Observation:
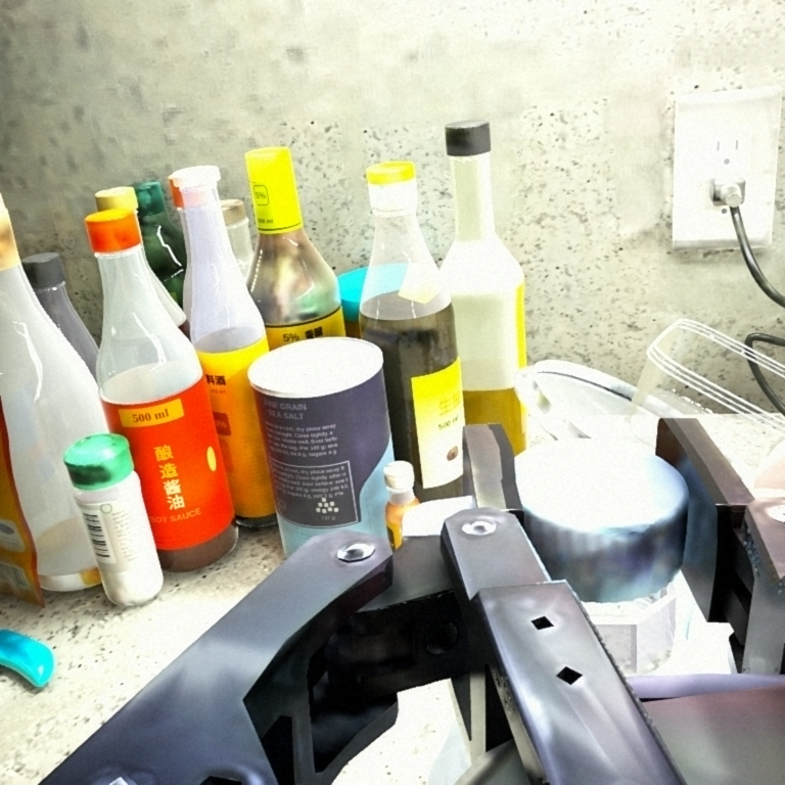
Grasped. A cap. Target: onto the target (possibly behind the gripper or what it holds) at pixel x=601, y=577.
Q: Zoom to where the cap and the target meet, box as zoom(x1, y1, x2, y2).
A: zoom(440, 450, 730, 740)
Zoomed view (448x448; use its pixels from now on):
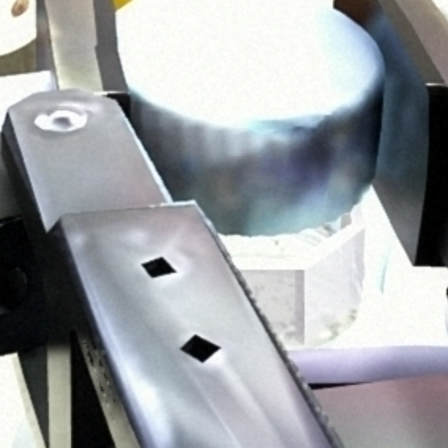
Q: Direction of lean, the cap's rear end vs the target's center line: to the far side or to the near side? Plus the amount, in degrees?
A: Far side, 1.0°
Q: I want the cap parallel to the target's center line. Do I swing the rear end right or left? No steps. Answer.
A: Left
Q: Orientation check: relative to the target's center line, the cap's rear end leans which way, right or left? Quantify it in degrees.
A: Right, 4.1°
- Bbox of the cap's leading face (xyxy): [90, 78, 374, 240]
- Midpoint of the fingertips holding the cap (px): (206, 29)
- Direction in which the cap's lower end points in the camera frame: [0.04, 0.91, 0.42]
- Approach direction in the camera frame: [0.11, 0.90, 0.42]
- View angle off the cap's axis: 55.6°
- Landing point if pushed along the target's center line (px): (231, 197)
